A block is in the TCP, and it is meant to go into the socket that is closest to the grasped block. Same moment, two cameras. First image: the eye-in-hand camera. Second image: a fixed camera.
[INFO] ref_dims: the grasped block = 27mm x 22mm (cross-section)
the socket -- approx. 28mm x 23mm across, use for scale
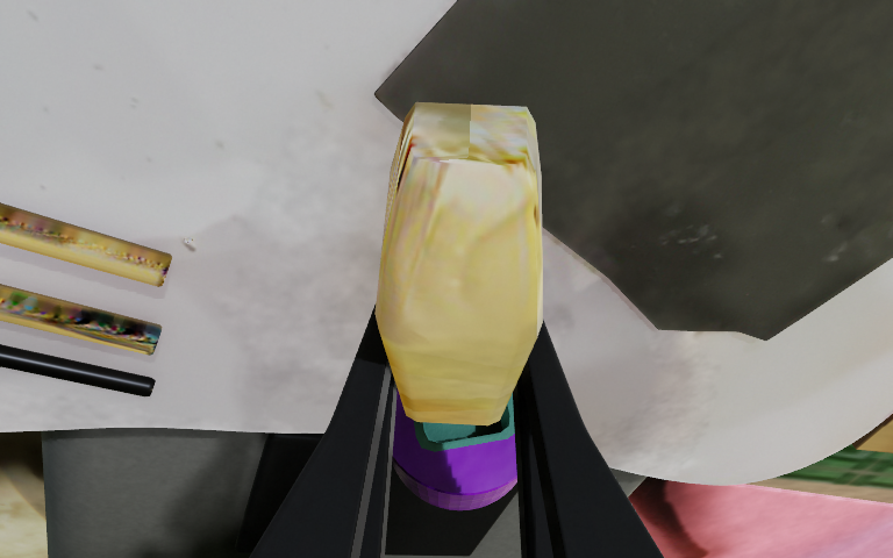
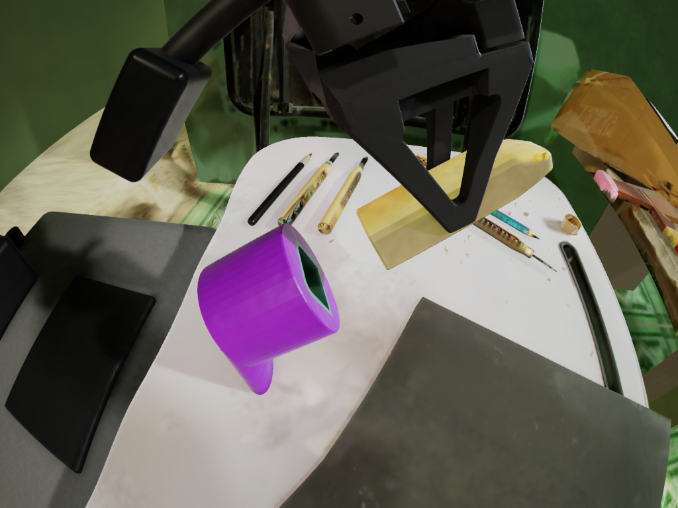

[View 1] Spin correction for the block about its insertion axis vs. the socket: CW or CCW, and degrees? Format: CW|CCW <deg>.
CCW 13.0
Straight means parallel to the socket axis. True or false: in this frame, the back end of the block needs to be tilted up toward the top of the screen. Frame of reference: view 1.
True
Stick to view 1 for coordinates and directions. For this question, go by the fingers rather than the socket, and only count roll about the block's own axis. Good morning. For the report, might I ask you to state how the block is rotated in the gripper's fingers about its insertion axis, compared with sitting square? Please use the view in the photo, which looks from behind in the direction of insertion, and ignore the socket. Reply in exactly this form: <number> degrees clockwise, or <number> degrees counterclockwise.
2.3 degrees clockwise
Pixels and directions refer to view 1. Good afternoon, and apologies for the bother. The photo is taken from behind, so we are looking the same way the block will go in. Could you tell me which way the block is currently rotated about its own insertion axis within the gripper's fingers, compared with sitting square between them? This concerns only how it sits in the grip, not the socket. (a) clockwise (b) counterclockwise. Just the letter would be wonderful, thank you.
a
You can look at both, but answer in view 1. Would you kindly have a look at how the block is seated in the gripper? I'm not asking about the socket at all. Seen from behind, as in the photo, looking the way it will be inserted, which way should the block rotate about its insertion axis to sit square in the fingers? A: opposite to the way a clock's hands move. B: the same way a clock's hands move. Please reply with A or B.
A
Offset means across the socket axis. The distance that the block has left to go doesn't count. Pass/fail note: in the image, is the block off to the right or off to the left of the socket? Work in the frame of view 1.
Off to the left
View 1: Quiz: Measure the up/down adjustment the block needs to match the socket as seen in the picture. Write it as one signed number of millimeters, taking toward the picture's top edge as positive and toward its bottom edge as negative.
+3.2 mm
